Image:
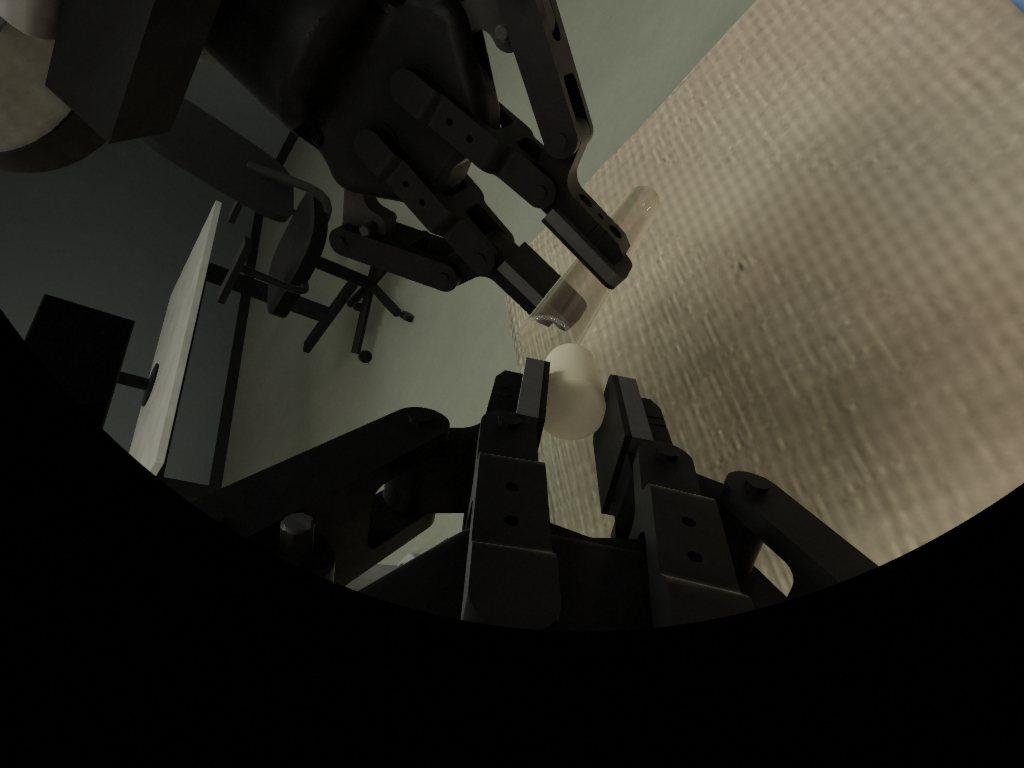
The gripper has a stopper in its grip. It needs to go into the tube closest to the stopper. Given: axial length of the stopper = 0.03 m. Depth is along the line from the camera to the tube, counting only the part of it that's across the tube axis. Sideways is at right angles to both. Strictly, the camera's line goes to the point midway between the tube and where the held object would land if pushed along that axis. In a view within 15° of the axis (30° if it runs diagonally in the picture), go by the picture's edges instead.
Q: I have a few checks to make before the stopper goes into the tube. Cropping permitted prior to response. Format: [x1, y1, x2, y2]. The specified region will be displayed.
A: [450, 280, 660, 490]
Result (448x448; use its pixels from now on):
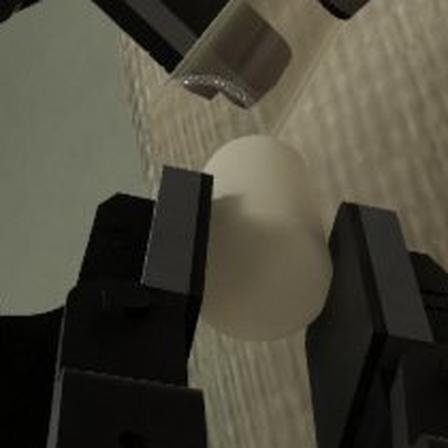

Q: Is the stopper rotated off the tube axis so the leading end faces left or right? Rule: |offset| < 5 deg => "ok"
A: left

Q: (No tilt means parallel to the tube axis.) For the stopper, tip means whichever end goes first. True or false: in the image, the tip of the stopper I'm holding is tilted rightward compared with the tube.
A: False

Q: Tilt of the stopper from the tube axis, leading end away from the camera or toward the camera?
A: away

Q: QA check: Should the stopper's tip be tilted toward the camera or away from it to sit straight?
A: The tip should be tilted 10.2° toward the camera.
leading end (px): (256, 183)
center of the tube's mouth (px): (203, 138)
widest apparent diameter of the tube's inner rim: 115 px
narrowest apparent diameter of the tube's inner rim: 99 px
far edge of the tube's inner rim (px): (178, 180)
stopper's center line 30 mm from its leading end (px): (258, 281)
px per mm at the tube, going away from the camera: 5.7
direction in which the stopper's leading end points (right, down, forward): [0.08, -0.44, 0.89]
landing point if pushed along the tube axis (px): (266, 166)
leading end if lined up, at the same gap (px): (192, 154)
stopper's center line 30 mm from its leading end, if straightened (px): (196, 287)
